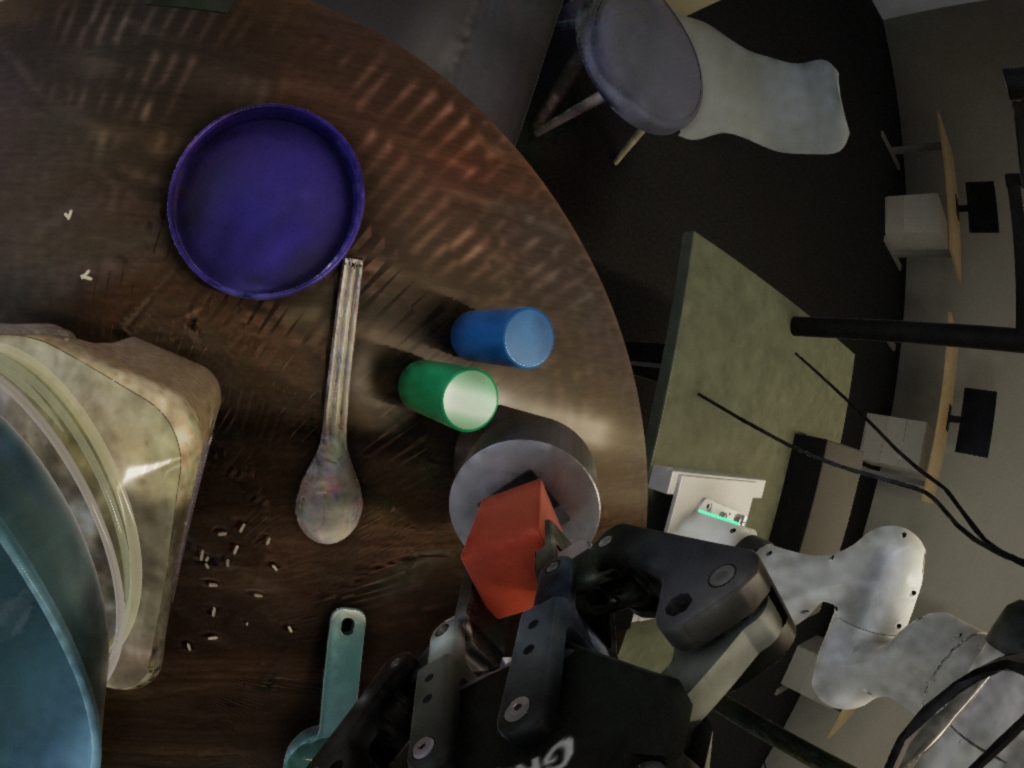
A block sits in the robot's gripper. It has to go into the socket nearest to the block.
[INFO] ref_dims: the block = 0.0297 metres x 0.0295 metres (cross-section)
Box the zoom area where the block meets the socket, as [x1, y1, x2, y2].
[400, 450, 600, 650]
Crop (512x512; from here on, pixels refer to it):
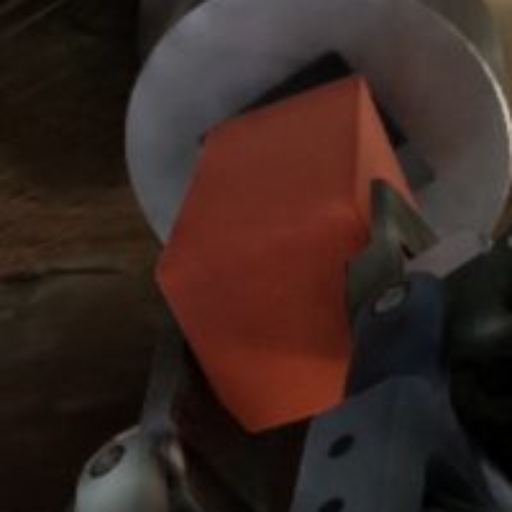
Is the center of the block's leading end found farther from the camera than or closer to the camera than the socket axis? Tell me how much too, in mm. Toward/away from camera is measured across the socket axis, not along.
0.0 mm
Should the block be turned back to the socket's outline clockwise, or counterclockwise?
counterclockwise
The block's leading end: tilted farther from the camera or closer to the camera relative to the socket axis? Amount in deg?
farther, 6 degrees
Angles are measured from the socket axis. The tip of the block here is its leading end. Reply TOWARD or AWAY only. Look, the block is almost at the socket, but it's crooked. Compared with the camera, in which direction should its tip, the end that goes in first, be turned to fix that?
TOWARD
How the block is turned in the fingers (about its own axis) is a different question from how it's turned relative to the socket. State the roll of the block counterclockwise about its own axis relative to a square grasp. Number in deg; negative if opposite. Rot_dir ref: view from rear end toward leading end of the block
-14
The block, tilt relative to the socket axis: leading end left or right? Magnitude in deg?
left, 1 degree
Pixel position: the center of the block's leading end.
(314, 169)
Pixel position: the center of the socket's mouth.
(316, 159)
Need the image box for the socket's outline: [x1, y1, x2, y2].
[194, 46, 439, 262]
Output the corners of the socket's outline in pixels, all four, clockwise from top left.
(194, 138), (333, 46), (439, 178), (300, 262)
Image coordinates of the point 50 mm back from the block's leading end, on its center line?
(296, 297)
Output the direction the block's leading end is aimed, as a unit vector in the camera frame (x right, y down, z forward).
[0.07, -0.11, 0.99]
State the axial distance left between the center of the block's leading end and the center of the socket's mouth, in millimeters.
4.2 mm
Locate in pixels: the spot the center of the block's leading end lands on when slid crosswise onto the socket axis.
(314, 169)
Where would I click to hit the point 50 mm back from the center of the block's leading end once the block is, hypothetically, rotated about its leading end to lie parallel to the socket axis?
(282, 323)
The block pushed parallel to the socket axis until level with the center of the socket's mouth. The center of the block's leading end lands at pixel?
(316, 159)
